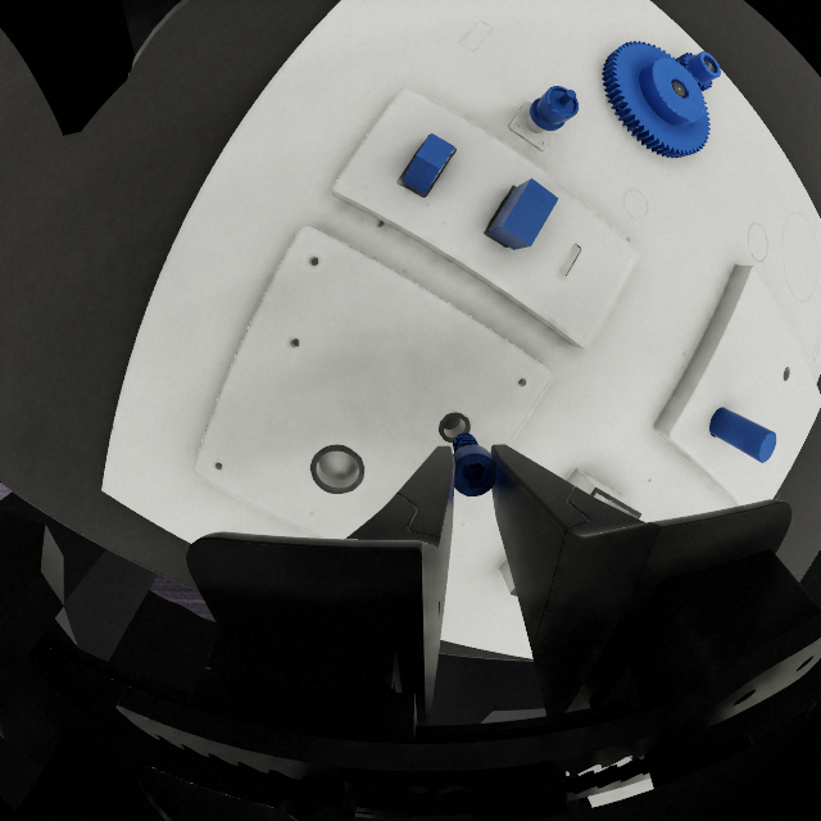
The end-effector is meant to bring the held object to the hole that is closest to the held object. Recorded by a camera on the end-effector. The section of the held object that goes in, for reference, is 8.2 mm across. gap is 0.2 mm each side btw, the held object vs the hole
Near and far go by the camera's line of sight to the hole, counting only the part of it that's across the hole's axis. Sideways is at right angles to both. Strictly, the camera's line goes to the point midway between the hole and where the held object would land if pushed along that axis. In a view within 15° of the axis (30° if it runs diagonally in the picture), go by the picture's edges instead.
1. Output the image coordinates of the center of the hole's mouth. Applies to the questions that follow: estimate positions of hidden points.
x=454, y=428
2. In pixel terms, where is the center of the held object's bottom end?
x=464, y=443
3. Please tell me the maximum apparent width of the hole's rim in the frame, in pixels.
23 px
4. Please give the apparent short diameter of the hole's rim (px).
20 px
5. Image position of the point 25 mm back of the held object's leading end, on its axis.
x=472, y=470
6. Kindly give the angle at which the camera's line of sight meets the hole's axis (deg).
24°
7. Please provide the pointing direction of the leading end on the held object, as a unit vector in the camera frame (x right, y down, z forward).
[0.04, -0.22, 0.98]
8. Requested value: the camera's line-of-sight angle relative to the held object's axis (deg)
18°
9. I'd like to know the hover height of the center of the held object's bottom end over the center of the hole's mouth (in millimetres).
21.1 mm
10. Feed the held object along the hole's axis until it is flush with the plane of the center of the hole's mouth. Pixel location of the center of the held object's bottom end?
x=452, y=422
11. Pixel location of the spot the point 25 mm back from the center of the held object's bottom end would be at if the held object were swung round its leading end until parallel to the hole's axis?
x=484, y=478
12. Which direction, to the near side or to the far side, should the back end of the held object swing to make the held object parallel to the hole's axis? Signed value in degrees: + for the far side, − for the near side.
9
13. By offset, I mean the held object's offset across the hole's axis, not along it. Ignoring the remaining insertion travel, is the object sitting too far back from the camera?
No.
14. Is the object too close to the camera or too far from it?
Too close
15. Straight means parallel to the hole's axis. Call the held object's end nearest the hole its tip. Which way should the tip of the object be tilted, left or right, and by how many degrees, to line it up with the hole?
Left, 4 degrees
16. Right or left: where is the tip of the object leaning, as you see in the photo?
right
